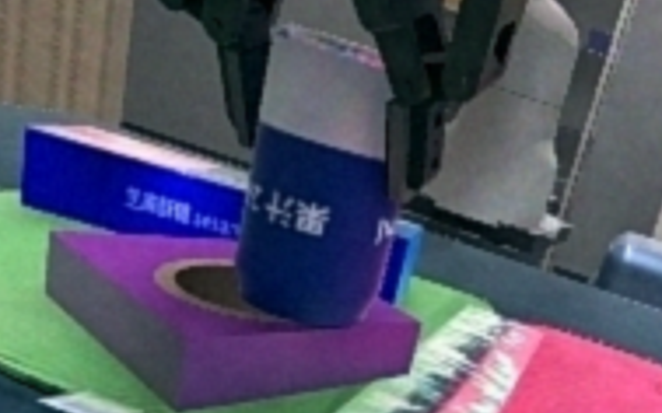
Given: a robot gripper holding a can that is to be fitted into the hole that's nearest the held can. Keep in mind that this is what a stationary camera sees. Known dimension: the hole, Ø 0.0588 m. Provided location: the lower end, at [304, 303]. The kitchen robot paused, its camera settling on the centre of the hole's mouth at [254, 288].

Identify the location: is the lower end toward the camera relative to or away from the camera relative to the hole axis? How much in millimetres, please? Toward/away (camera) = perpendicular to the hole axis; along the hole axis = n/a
Can't tell exactly from this view: probably between 16.0 mm toward and 4.0 mm away. I'd look again from closer, or from another side.
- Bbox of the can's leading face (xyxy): [239, 281, 365, 326]
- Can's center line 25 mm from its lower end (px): [316, 244]
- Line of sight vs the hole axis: 72°
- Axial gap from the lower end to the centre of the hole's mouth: 2.3 mm
